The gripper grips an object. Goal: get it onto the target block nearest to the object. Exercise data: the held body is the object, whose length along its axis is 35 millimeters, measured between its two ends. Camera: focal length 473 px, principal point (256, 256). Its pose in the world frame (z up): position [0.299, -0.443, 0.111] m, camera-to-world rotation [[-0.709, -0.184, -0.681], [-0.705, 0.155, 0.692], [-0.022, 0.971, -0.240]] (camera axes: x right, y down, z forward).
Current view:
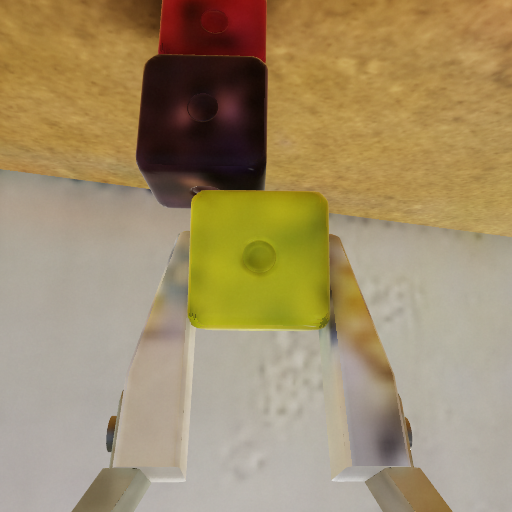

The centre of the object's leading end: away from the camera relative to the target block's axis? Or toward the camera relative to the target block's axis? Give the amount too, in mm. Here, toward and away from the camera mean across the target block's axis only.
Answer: toward, 4.6 mm

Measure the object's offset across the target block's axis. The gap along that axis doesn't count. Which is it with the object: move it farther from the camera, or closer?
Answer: Move it farther from the camera, 4.6 mm.

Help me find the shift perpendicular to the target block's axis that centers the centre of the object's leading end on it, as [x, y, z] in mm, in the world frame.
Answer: [8.9, 14.0, 0.0]

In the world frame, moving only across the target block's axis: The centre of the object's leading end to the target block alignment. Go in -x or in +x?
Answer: +x

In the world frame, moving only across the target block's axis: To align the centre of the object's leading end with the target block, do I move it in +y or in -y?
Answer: +y

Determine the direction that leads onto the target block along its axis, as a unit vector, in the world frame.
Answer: [0.00, 0.00, -1.00]

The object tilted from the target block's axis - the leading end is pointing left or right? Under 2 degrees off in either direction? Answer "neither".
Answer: neither

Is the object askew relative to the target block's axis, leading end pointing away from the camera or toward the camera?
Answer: toward

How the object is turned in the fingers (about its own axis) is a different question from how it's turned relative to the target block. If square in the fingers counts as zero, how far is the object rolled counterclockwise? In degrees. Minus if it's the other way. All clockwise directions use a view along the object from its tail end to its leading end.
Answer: 3

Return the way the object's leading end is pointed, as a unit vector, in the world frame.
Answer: [0.06, -0.04, -1.00]
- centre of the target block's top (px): (205, 192)
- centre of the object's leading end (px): (259, 206)
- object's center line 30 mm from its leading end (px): (258, 310)
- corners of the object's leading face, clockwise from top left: (192, 187), (328, 188), (311, 221), (205, 220)
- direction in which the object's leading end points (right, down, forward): [0.01, -0.99, 0.17]
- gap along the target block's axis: 5.4 mm
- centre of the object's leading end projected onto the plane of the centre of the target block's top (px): (259, 188)
